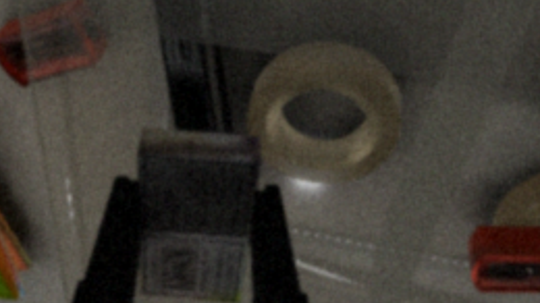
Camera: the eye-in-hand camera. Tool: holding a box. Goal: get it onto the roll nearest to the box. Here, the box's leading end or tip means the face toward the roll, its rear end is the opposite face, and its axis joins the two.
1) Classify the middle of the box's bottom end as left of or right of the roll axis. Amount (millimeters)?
Left, 30.1 mm
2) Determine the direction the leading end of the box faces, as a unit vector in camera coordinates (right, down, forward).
[0.07, -0.64, 0.77]
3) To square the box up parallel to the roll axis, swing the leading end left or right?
Right
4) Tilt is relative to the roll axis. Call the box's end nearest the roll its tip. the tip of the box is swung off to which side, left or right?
left
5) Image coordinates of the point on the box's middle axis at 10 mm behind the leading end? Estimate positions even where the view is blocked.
(193, 235)
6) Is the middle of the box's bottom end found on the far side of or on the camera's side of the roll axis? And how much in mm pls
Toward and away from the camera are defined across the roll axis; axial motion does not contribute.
Far side, 3.1 mm
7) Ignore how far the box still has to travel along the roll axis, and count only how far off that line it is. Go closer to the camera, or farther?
Closer.
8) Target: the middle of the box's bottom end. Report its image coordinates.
(196, 208)
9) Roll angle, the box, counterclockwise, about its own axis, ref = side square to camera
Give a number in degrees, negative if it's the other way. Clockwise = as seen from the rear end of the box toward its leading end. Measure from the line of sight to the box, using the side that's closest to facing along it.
1
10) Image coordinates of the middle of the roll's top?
(321, 128)
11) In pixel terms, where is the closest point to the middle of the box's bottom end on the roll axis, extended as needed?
(309, 225)
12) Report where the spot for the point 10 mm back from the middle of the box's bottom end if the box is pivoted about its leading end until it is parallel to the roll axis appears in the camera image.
(187, 235)
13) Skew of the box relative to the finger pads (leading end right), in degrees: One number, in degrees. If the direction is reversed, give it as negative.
2
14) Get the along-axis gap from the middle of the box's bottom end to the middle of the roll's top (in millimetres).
41.5 mm
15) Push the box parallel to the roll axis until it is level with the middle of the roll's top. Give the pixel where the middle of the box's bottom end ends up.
(225, 117)
